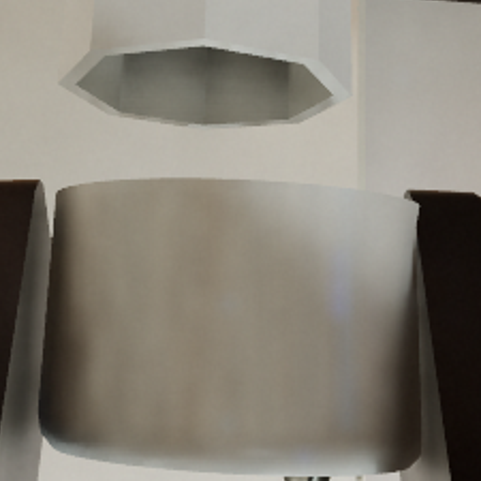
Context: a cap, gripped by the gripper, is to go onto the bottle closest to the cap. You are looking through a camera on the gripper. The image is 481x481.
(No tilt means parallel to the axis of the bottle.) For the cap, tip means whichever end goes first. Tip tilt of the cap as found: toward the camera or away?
As found, the tip is tilted 5° toward the camera.
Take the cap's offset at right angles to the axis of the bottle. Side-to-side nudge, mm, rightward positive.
-3.2 mm
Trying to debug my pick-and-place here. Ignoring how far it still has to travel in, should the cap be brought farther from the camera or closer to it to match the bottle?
Closer
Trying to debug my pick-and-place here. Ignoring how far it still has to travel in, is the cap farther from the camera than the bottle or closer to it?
Farther
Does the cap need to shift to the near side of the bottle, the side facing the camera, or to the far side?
near
